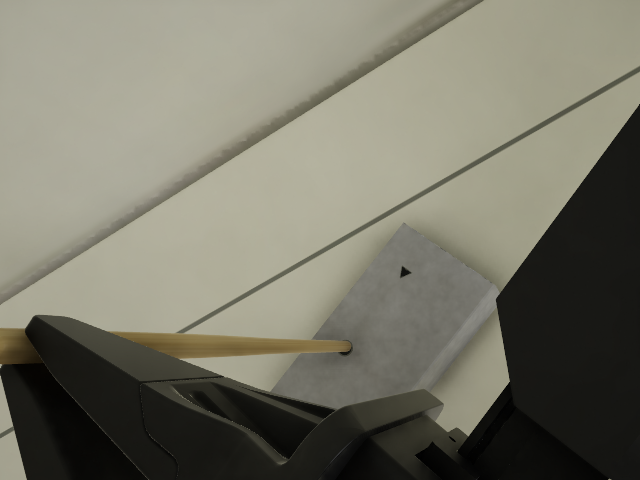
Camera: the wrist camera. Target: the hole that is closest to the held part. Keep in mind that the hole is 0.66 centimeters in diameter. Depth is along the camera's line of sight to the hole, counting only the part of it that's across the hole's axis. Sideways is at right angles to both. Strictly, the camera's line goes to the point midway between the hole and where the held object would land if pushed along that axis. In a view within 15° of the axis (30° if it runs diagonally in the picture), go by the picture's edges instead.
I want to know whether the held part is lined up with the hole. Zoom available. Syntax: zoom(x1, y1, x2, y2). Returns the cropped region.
zoom(290, 300, 390, 400)
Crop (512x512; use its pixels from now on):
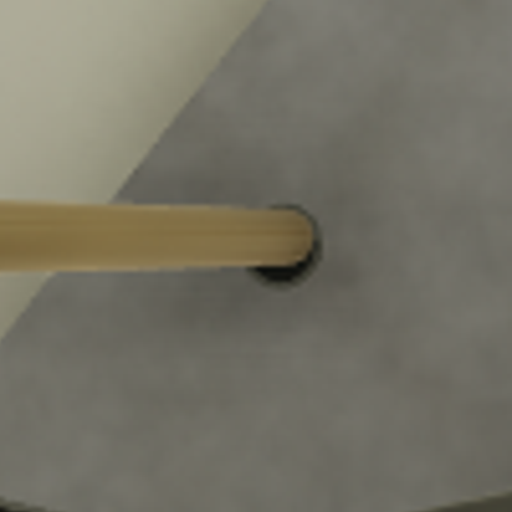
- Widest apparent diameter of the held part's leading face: 55 px
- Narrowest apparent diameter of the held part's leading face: 51 px
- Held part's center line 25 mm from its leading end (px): (191, 236)
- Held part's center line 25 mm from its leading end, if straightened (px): (189, 183)
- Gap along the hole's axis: 2 mm
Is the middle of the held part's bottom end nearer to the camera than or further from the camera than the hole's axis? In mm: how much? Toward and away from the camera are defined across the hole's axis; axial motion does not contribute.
1 mm nearer
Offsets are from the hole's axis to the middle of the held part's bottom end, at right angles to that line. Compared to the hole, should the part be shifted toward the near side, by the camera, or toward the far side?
Toward the far side, 1 mm.
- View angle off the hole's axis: 23 degrees
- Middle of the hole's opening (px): (281, 246)
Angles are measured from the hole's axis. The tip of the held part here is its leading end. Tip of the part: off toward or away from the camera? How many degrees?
Away, 5°
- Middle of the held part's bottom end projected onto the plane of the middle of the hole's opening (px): (297, 241)
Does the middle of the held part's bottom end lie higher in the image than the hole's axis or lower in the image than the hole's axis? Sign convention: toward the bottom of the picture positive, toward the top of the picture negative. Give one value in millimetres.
-1
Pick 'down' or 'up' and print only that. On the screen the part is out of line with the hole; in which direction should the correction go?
down
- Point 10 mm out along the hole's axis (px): (243, 226)
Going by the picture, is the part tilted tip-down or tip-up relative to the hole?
tip-up
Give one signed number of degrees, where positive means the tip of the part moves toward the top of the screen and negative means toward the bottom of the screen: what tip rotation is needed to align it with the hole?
-9
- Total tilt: 10 degrees
